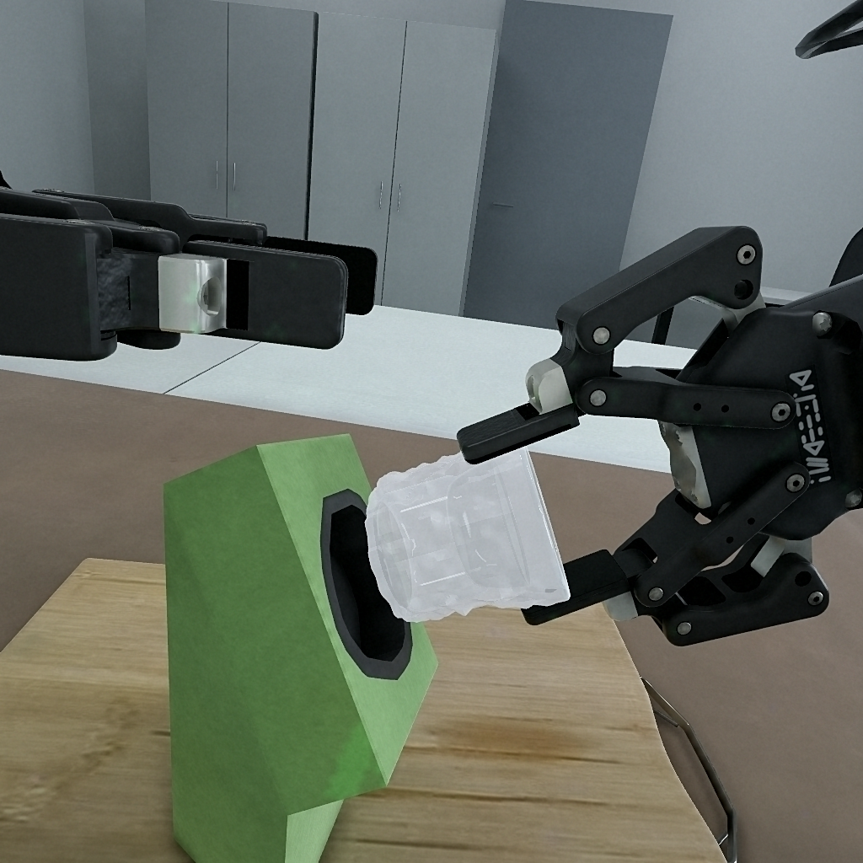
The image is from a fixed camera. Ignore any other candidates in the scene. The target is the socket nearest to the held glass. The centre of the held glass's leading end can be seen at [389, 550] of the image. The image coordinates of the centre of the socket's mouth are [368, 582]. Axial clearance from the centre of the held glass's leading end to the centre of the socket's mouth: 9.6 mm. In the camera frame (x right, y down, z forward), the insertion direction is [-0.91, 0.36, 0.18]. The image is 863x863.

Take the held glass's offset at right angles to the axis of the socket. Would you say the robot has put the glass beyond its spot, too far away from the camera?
Yes

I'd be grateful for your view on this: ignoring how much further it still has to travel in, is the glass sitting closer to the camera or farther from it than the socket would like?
farther

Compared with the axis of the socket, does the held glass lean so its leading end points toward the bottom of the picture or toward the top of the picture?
Up

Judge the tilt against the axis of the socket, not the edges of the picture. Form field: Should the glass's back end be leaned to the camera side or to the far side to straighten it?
The back end should be leaned 2.0° to the camera side.

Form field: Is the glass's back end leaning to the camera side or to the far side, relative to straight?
The back end leans 2.0° to the far side.

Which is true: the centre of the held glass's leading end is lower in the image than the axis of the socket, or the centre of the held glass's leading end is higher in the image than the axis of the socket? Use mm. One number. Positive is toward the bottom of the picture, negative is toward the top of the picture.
-7.8

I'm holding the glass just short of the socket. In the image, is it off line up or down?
up

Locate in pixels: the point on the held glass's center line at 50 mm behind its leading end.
[526, 512]

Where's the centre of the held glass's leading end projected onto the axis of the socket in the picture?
[393, 573]

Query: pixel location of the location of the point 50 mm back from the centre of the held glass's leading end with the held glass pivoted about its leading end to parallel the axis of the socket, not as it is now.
[522, 501]

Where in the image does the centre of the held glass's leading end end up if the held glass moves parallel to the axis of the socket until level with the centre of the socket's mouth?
[365, 559]
